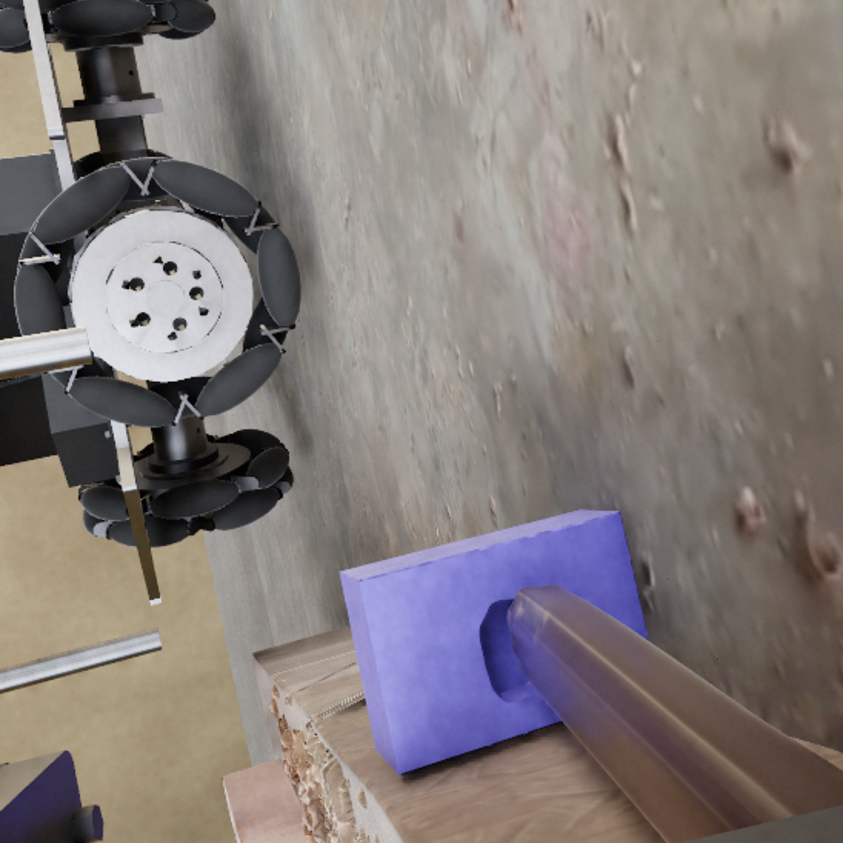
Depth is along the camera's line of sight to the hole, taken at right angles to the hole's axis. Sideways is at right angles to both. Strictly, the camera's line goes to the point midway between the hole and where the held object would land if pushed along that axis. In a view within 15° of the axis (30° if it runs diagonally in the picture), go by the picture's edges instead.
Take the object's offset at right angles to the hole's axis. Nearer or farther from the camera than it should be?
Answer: farther
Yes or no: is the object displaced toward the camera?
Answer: No
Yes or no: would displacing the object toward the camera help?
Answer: Yes
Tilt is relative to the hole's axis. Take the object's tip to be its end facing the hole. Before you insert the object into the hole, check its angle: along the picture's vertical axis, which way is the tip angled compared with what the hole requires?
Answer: Up
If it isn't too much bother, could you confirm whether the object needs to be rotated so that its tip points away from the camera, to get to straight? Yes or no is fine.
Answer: No
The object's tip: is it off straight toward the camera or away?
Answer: Away, by 8°.
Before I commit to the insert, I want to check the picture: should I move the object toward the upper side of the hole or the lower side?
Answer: Move it toward the lower side in the picture.
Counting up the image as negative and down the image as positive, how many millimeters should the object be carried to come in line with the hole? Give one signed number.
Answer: +7.4 mm
